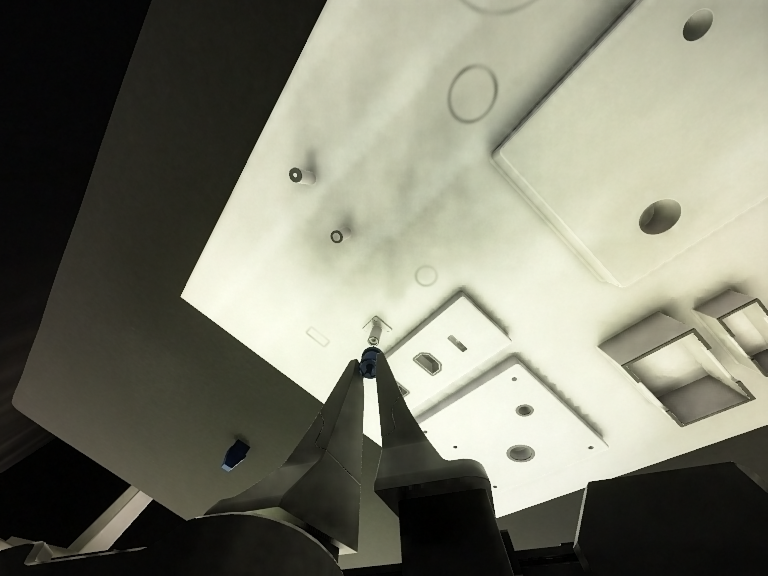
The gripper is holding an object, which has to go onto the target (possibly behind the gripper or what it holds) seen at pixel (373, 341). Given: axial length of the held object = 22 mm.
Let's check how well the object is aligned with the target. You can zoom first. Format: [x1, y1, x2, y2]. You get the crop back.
[320, 310, 420, 410]
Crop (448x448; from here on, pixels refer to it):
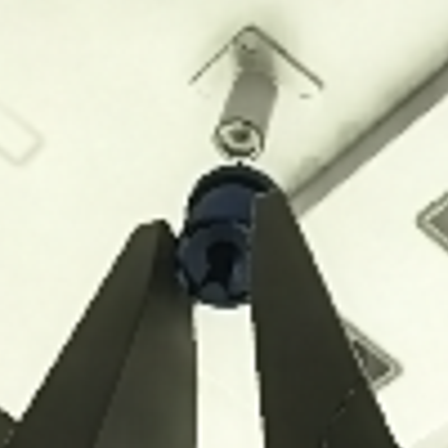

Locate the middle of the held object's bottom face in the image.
(238, 209)

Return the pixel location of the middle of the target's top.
(238, 142)

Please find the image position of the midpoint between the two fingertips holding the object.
(215, 232)

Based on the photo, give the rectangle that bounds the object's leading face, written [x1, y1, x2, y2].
[188, 162, 287, 255]

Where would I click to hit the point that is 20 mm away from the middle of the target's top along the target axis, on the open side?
(211, 225)

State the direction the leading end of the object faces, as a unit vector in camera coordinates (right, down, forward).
[0.09, -0.17, 0.98]

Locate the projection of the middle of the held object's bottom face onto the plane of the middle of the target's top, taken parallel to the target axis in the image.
(258, 139)

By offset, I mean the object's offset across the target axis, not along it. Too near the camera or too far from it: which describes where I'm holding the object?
Too near the camera.

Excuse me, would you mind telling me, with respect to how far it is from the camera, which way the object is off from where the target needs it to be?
Too near the camera

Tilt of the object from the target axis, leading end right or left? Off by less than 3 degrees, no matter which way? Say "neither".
neither

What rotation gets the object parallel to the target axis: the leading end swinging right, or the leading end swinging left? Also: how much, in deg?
Right, 0.1 degrees

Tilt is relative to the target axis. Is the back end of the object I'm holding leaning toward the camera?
Yes.
